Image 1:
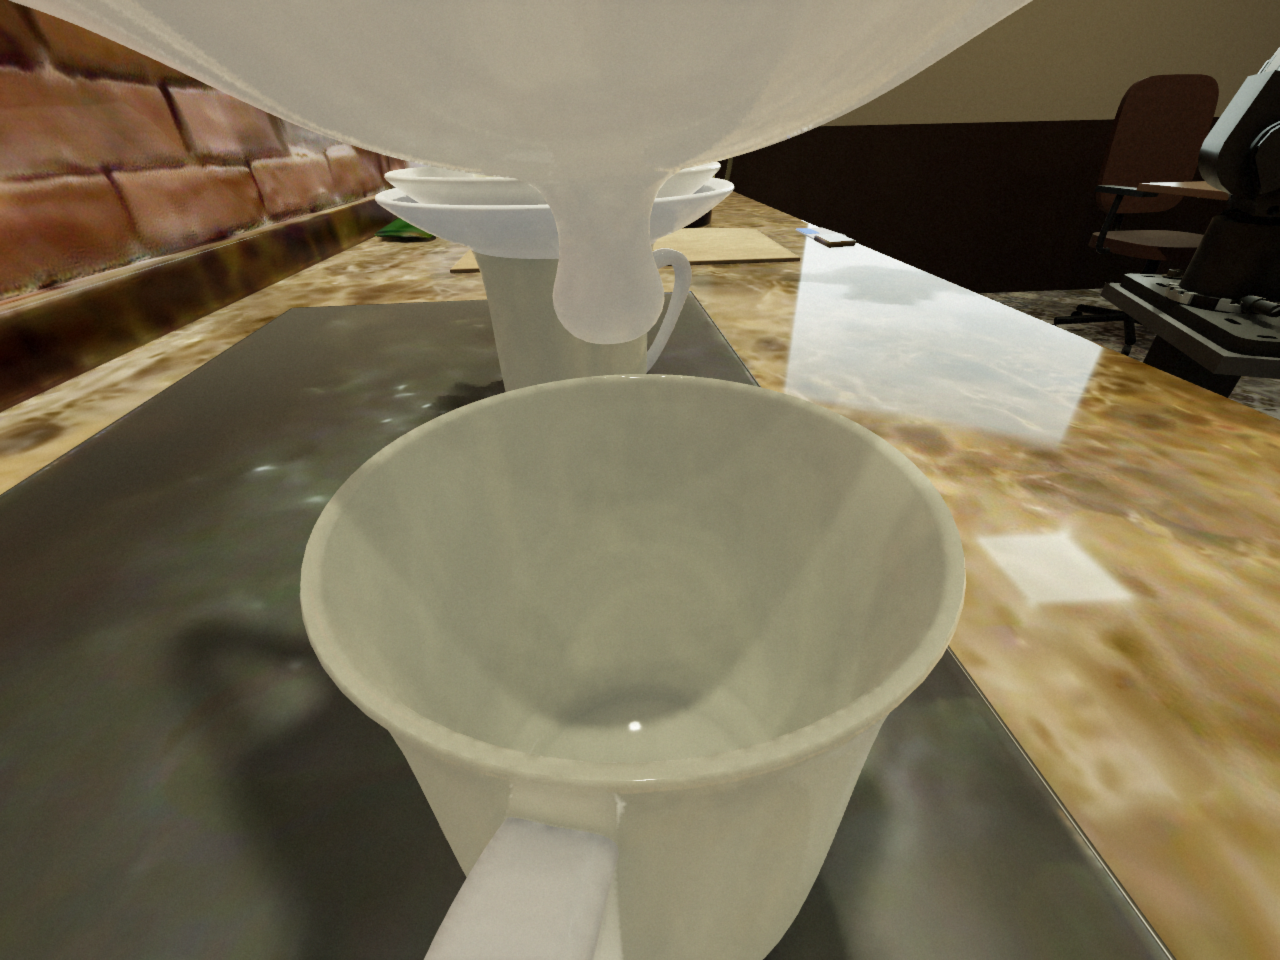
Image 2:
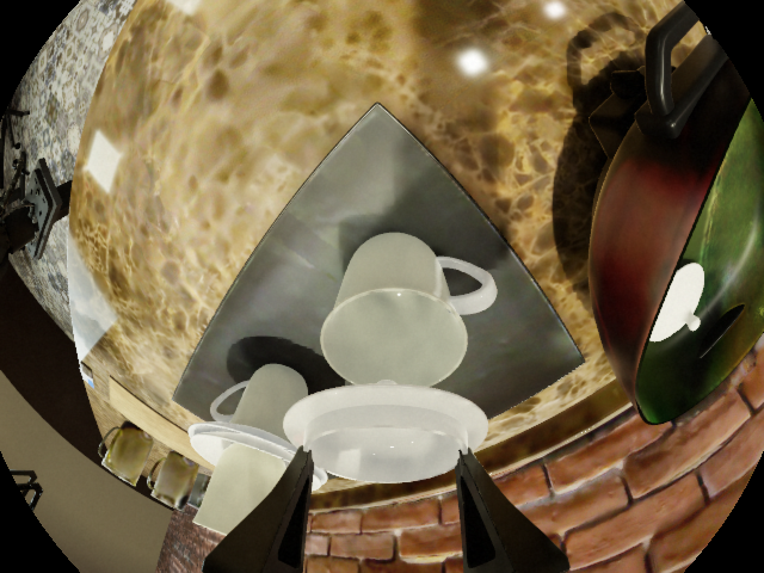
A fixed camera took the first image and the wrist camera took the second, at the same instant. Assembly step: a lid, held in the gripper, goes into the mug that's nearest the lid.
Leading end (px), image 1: (611, 338)
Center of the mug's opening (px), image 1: (632, 484)
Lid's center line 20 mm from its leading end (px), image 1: (600, 173)
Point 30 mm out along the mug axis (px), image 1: (625, 271)
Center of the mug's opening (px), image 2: (393, 350)
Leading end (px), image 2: (386, 383)
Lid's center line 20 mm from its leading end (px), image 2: (386, 414)
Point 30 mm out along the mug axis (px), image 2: (393, 391)
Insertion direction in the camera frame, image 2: [0.04, -0.55, 0.83]
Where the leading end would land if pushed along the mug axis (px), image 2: (387, 357)
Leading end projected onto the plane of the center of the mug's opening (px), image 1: (617, 461)
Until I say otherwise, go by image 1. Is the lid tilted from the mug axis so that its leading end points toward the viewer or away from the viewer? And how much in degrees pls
Away, 1 degree
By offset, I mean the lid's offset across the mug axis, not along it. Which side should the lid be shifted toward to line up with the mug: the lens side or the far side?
the lens side
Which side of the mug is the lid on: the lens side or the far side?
the far side
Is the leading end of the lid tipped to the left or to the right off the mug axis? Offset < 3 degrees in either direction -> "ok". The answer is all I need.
ok
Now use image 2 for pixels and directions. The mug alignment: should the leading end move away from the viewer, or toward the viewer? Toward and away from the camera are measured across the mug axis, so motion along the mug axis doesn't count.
Toward
